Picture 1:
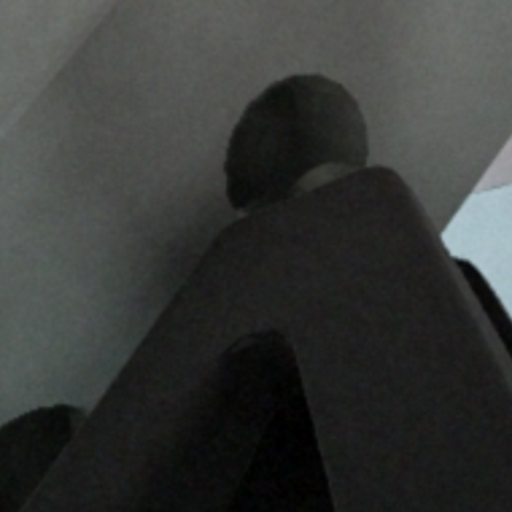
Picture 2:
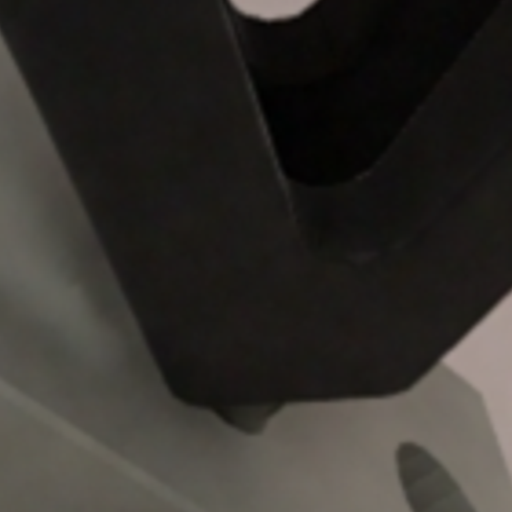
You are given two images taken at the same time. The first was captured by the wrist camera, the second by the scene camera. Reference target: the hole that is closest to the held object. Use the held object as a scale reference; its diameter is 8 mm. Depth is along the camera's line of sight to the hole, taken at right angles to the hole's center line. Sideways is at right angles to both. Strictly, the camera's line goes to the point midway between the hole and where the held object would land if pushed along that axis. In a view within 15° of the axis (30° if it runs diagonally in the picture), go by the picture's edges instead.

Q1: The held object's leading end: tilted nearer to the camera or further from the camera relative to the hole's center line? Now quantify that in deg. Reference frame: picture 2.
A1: Further, 8°
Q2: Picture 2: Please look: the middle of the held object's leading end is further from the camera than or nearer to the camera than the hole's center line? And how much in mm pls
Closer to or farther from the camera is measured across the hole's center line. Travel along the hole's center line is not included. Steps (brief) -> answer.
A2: Picture 2: leading end at (219, 375), hole at (205, 344)
Picture 1: leading end at (325, 210), hole at (298, 158)
Let g be the gap along the axis, d the offset away from picture 2's camera, and s the offset downward in picture 2
s ≈ 2.0 mm
In picture 2 it looks -0.3 mm out along the axis: 0.94 g + 0.34 d = -0.3
In picture 1 it looks 2.9 mm across the axis (down is positive): -0.93 d - 0.37 s = 2.9
Solving: g = 1.1 mm, d = -3.9 mm
Final answer: Nearer, 3.9 mm
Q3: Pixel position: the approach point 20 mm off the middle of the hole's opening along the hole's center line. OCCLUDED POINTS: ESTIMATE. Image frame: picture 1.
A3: (478, 230)
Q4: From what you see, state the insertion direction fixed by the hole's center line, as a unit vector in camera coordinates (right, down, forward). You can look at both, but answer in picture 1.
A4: [-0.54, -0.13, 0.83]
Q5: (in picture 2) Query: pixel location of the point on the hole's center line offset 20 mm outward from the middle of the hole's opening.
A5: (472, 172)
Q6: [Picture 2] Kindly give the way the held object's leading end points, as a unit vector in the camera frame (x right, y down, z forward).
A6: [-0.69, 0.54, 0.47]
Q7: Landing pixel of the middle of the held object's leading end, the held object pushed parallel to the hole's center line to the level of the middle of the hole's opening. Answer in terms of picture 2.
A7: (204, 384)
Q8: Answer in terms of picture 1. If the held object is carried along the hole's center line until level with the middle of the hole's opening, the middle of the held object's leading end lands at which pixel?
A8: (317, 207)
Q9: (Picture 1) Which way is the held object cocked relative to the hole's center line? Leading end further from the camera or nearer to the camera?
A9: Further
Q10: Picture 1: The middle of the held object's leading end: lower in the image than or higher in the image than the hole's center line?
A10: Lower
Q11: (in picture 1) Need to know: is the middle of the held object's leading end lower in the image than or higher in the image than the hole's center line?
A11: Lower
